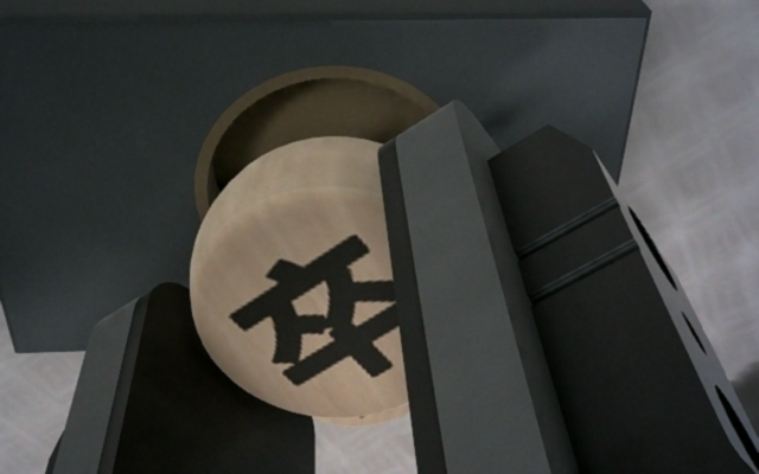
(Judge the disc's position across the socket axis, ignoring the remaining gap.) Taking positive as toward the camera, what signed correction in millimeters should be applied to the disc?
-1 mm

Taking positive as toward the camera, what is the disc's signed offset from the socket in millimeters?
+1 mm

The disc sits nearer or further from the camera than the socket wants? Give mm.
Nearer, 1 mm.

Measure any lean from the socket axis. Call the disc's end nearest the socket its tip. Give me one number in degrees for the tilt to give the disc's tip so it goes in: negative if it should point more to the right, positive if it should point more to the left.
+5°

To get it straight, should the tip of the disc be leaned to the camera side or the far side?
Lean it 2° to the camera side.

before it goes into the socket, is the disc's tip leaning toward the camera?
no

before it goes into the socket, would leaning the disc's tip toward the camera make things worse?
no
